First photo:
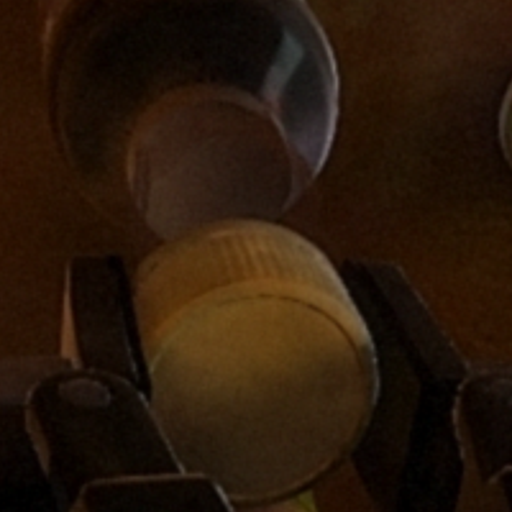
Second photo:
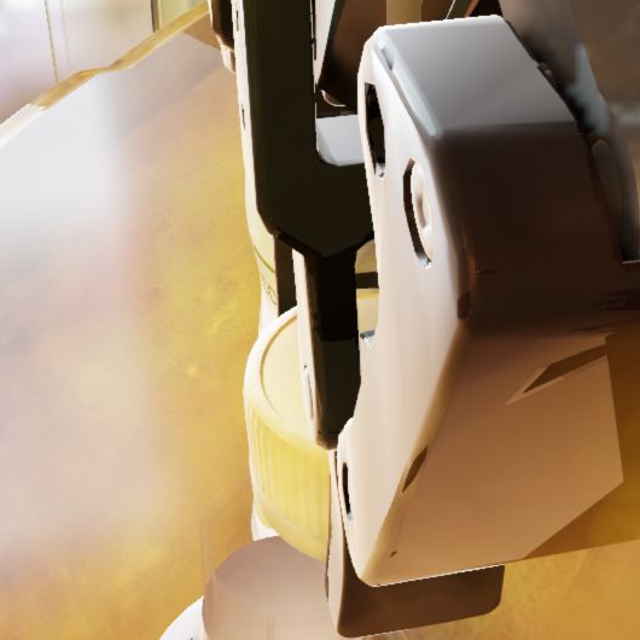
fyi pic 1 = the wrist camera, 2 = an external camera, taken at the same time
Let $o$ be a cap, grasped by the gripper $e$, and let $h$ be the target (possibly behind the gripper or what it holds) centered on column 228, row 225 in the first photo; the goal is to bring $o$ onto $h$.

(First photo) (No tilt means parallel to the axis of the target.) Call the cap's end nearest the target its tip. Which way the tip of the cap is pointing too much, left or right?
It points too much to the left.

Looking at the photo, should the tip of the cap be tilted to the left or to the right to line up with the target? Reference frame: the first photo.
To the right.

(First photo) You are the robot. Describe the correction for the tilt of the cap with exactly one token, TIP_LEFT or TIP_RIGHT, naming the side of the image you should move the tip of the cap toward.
TIP_RIGHT

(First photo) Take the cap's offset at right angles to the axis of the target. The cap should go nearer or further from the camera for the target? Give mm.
Nearer, 11 mm.

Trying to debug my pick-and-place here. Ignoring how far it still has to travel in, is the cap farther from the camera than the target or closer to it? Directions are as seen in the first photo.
Farther

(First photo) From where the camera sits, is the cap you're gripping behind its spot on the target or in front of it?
Behind

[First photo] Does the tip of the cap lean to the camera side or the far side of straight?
It leans to the far side, by 2°.

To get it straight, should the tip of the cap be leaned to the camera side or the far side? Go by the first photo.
Lean it 2° to the camera side.

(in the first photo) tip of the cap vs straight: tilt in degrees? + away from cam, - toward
+2°

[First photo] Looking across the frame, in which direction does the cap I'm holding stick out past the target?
To the left.

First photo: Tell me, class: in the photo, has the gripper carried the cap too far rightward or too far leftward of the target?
It has carried it too far leftward.

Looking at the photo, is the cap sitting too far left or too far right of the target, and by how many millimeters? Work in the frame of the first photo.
Too far left, 3 mm
